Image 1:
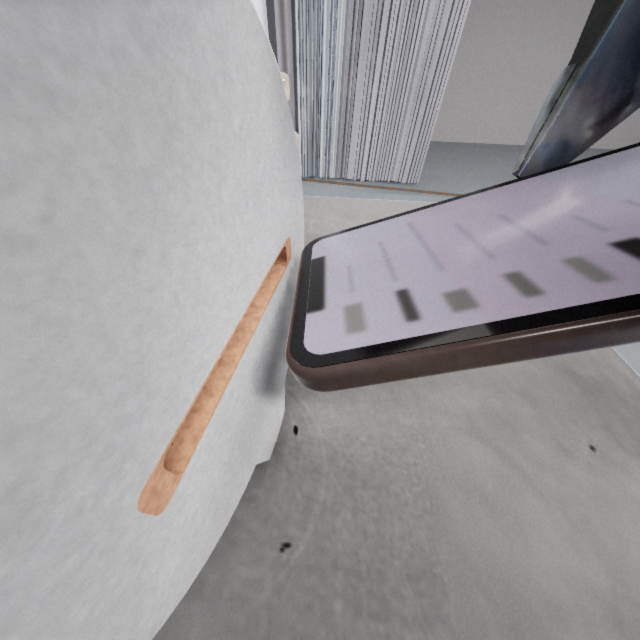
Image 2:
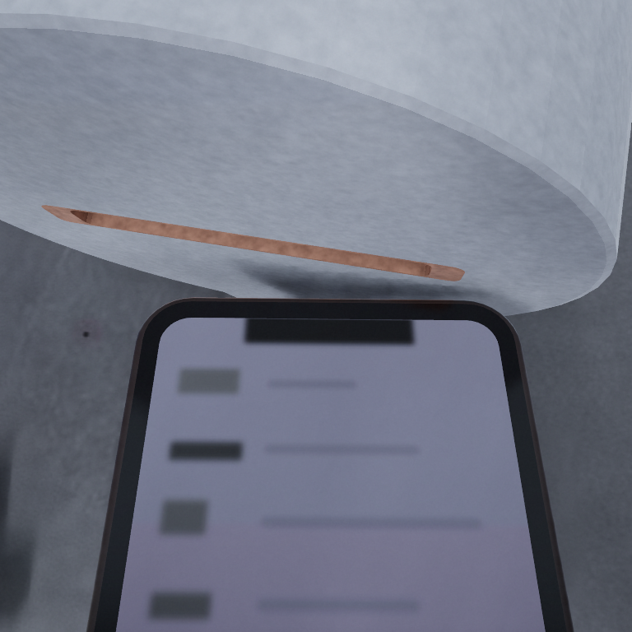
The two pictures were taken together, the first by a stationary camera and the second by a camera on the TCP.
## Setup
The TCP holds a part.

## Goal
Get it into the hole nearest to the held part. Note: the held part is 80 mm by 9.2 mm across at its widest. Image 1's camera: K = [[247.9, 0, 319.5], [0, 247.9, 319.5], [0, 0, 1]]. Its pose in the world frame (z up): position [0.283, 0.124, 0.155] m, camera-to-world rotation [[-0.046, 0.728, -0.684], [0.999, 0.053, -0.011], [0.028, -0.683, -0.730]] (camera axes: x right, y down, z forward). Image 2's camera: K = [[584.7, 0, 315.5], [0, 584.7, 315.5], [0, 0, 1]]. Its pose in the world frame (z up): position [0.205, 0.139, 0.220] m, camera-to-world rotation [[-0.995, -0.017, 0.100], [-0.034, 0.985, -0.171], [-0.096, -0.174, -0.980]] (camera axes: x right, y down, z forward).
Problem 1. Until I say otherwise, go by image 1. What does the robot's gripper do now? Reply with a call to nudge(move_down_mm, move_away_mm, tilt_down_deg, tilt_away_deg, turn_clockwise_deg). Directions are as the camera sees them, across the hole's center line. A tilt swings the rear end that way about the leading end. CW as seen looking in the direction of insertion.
nudge(11.5, -16.7, 21, 6, -4)
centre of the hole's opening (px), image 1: [249, 324]
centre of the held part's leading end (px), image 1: [298, 297]
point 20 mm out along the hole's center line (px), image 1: [312, 335]
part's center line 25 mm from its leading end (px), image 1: [365, 280]
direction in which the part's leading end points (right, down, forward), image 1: [-0.95, 0.21, 0.21]
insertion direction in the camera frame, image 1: [-0.98, -0.16, 0.11]
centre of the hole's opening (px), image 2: [246, 242]
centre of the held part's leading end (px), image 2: [328, 305]
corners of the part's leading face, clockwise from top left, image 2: [167, 293], [489, 297], [479, 316], [175, 313]
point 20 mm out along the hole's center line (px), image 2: [228, 331]
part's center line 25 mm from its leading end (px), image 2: [329, 414]
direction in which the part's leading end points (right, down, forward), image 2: [0.01, -0.87, 0.48]
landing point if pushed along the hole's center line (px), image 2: [336, 261]
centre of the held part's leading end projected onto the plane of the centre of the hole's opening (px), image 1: [271, 293]
